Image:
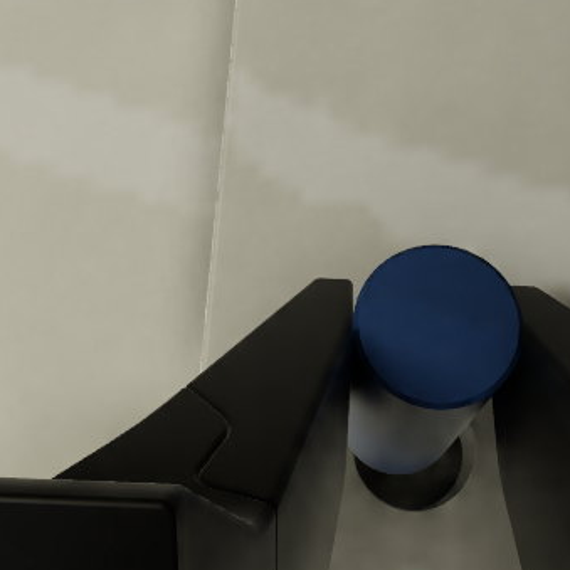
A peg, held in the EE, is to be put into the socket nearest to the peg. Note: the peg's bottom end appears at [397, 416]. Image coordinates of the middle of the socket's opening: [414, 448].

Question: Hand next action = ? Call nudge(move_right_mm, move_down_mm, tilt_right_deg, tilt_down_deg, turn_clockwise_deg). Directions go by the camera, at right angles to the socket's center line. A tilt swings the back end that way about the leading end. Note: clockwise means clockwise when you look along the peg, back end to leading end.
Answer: nudge(2.4, 4.2, -1, 5, 0)
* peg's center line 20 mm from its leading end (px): [410, 387]
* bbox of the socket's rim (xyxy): [354, 388, 474, 510]
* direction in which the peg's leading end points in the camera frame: [-0.02, 0.31, 0.95]
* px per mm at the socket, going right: 7.2
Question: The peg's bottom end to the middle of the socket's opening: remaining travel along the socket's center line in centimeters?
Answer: Unclear when looking along the axis: roughly 0.00 to 1.40 cm. A look from the side would help.
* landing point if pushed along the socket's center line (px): [396, 417]
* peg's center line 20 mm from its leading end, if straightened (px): [407, 401]
